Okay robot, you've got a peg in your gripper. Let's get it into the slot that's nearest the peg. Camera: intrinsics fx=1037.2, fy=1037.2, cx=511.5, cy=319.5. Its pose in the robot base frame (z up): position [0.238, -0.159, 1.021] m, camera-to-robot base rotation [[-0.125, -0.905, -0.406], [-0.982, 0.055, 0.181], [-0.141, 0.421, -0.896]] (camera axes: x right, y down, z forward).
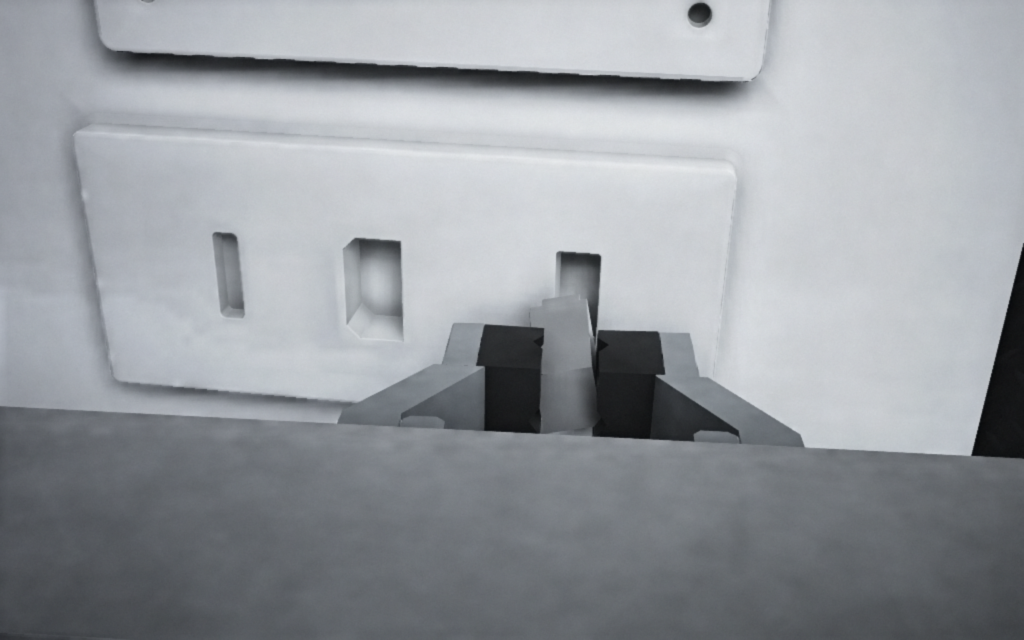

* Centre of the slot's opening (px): (576, 306)
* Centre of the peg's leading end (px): (569, 346)
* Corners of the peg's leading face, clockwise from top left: (542, 299), (579, 293), (596, 391), (559, 396)
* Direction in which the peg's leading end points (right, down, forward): [0.06, -0.30, 0.95]

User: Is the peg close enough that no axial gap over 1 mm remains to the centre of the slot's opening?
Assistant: No
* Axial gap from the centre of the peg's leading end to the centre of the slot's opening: 6.9 mm
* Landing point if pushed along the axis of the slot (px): (572, 329)
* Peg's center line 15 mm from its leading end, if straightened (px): (560, 387)
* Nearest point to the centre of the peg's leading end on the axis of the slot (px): (572, 323)

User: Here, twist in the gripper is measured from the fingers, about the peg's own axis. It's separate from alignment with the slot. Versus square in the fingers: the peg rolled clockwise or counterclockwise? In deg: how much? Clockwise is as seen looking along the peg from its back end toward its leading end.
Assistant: 12° counterclockwise

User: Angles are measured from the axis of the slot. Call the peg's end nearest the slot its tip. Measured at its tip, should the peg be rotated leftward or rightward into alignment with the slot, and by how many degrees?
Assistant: Rightward, 3°

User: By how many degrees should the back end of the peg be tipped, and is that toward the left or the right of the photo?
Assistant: 3°, toward the left.

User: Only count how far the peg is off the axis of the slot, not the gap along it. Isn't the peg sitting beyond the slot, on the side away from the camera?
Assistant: Yes

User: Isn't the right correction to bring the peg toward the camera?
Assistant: Yes

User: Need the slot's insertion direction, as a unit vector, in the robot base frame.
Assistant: [0.00, 0.00, -1.00]

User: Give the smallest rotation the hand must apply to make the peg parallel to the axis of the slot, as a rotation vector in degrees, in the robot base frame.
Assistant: [-6, -7, 0]

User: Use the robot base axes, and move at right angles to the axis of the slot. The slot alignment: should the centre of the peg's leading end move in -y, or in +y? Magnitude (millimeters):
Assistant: 1.0 mm -y

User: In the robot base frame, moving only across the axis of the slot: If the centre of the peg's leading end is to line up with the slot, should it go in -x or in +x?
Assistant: +x

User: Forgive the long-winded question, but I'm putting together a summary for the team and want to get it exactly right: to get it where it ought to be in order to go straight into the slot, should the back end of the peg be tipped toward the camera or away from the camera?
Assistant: Away

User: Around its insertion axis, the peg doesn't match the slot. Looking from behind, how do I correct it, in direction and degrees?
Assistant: Clockwise by 13°

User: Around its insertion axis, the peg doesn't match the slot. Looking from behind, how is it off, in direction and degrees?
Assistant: Counter-clockwise by 13°

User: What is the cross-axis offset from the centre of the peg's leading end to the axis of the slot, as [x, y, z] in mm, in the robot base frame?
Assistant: [4.3, -1.0, 0.0]
